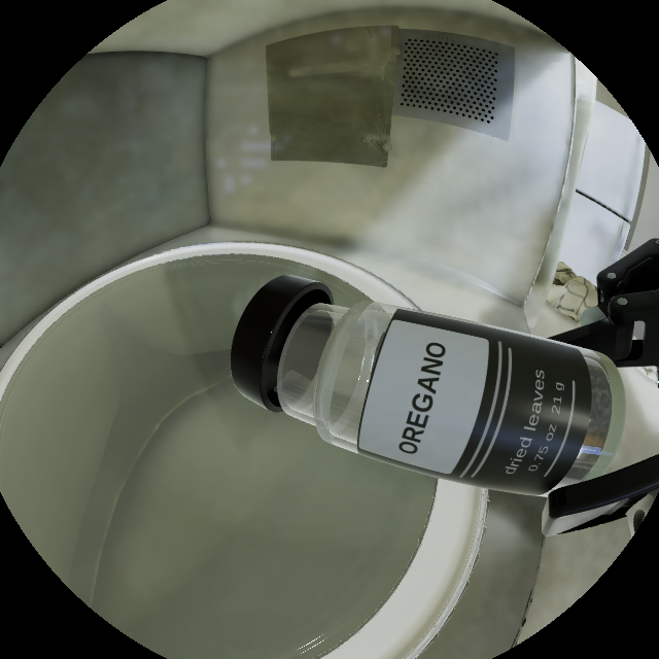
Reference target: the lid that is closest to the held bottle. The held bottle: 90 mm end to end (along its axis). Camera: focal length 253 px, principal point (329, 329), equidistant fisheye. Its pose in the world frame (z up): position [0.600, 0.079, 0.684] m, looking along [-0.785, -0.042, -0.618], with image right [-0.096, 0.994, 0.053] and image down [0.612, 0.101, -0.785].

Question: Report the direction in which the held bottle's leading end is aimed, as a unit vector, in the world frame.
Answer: [-0.36, -0.92, -0.14]
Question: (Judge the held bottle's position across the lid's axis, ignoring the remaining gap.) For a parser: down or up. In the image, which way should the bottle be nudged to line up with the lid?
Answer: up
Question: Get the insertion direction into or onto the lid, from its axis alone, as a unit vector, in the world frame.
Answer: [-0.37, -0.93, -0.02]
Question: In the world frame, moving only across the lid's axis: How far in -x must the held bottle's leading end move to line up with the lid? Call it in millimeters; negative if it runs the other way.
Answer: 1.1
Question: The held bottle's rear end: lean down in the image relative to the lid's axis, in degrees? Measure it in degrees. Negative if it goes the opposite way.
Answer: -5
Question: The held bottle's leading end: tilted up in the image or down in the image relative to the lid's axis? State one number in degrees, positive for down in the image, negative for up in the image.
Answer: 5
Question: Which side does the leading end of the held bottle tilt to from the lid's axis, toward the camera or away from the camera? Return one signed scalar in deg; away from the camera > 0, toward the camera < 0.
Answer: 5
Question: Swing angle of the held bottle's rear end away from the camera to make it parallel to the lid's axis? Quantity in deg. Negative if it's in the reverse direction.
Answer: 5
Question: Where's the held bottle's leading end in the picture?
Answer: (312, 361)
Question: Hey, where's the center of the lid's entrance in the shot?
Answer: (304, 350)
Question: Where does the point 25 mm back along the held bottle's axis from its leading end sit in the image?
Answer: (388, 382)
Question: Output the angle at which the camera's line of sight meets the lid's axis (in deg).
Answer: 66°
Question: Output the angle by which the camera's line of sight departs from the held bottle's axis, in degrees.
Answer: 64°
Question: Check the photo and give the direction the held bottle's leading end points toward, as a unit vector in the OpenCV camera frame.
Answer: [-0.89, -0.20, 0.41]
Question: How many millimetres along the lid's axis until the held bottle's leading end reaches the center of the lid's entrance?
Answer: 3.9 mm
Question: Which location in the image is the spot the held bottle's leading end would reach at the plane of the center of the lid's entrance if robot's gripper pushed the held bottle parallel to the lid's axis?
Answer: (302, 357)
